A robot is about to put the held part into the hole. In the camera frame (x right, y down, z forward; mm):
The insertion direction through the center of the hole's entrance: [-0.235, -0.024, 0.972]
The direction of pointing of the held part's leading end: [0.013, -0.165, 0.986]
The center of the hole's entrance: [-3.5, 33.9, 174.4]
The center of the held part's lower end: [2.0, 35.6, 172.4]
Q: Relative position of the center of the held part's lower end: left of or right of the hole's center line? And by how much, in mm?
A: 4.8 mm right
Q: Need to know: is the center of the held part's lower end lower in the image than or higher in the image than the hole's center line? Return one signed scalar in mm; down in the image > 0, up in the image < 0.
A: +1.7
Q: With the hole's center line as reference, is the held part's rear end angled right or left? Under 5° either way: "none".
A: left
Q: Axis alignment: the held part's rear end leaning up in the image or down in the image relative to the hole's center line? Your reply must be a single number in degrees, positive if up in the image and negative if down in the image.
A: -8.1
